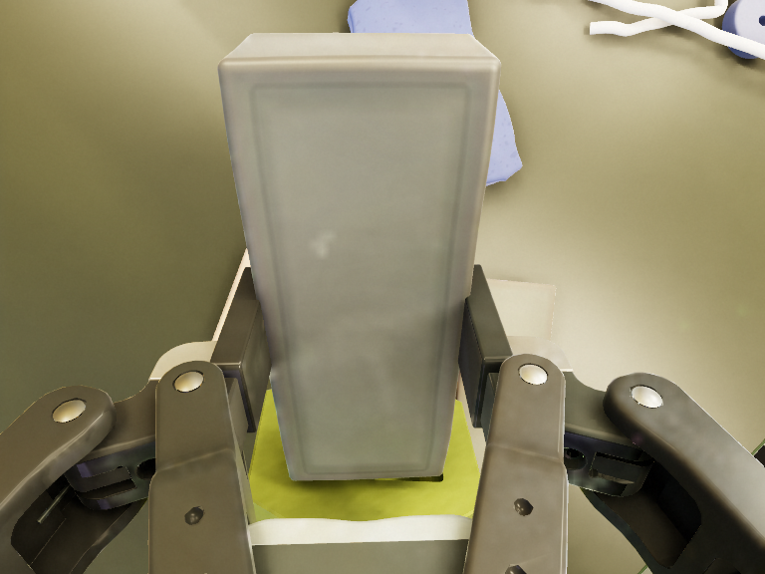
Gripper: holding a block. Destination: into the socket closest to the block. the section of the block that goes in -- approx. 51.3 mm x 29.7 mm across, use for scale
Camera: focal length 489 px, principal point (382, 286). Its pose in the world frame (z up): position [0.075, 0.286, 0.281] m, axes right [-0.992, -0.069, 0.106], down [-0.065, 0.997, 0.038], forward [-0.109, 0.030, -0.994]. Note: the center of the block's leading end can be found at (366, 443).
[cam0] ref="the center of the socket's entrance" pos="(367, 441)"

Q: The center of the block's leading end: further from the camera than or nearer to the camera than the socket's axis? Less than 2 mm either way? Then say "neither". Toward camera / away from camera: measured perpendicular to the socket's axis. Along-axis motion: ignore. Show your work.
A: Leading end at (366, 443), socket at (367, 441)
Gap along the axis ≈ 8.8 mm
Pushed straight in, it lands at (363, 459)
Its miss has a component of 18.1 px nearer to the camera
Scale that way ≈ 2.25 px/mm
Offset = 18.1 / 2.25 = 8.0 mm
So: Nearer
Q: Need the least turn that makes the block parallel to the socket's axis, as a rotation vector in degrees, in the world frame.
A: [3, -4, -6]
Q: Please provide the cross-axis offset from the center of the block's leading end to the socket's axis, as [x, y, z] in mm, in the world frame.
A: [-1.7, -4.0, -6.7]
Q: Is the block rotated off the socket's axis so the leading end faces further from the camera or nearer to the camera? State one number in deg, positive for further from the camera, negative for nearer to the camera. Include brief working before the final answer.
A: Leading end at (366, 443)
50 mm back along its center line: (364, 336)
If it were straight, that would be at (385, 331)
The difference has a component of 7.5 px nearer to the camera
At about 2.13 px/mm, that's 7.5 / 2.13 = 3.5 mm
Its back end leans asin(3.5 / 50) = 4° that way, so its leading end points further from the camera
So: 4
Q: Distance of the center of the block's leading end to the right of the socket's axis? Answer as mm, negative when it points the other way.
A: -0.4
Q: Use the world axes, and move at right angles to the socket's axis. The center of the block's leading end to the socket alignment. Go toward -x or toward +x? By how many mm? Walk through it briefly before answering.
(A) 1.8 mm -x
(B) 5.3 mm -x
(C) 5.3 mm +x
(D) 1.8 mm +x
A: Move to the right ≈ 0.4 mm, along [-0.99, 0.10, 0.13]
Move further from the camera ≈ 8.0 mm, along [-0.17, -0.51, -0.85]
x: 0.4 × -0.99 + 8.0 × -0.17 = -1.8 mm
So: A
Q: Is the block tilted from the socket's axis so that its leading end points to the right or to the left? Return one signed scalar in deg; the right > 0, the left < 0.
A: 7
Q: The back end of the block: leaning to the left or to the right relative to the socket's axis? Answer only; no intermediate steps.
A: Left
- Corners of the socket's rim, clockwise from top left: (299, 405), (432, 413), (444, 482), (290, 476)
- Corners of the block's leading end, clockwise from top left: (299, 411), (432, 408), (442, 479), (289, 483)
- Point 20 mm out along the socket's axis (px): (374, 404)
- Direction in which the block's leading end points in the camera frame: [-0.01, 0.81, 0.59]
